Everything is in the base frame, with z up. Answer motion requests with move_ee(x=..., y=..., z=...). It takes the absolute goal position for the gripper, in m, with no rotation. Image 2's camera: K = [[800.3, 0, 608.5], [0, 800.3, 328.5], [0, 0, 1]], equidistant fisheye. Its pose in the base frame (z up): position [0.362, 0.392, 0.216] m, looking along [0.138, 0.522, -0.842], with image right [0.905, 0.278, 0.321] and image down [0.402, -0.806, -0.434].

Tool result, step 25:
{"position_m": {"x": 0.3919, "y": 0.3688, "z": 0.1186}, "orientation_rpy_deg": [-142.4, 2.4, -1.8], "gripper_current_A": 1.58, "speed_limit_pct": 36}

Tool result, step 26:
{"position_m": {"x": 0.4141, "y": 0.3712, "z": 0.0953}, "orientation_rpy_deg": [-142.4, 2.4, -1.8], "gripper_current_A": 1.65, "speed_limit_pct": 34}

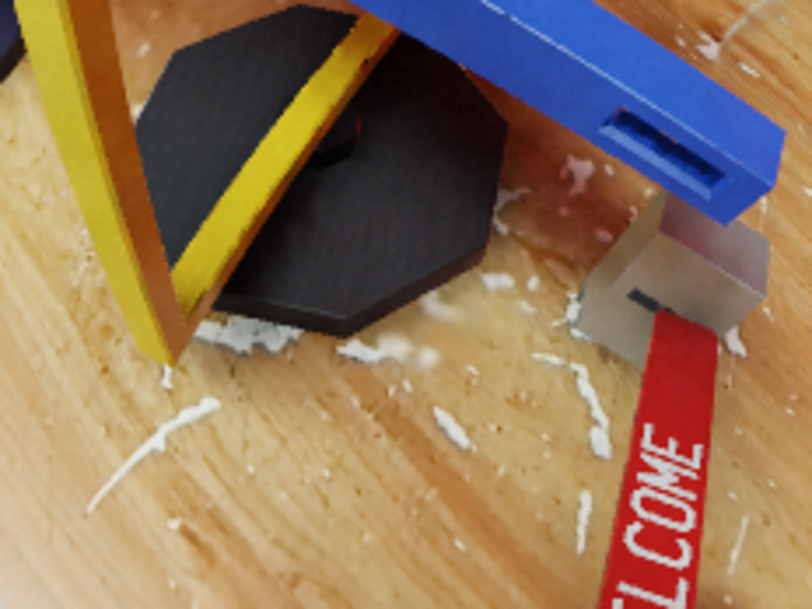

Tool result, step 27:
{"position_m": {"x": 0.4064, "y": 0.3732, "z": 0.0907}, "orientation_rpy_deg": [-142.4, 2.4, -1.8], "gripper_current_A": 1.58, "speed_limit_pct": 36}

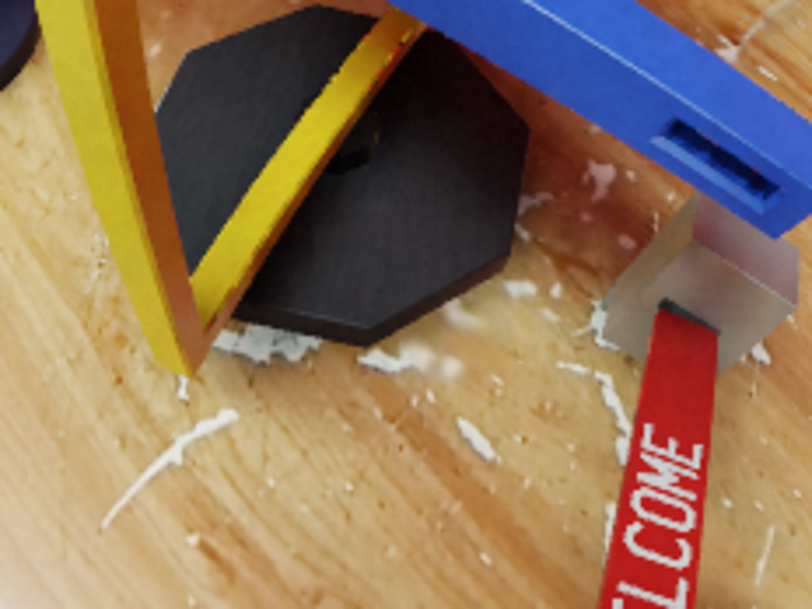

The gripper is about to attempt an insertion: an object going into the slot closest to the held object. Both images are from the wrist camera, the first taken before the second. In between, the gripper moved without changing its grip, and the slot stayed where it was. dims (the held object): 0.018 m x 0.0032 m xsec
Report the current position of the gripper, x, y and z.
{"x": 0.4064, "y": 0.3732, "z": 0.0907}

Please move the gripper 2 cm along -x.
move_ee(x=0.3864, y=0.3732, z=0.0907)
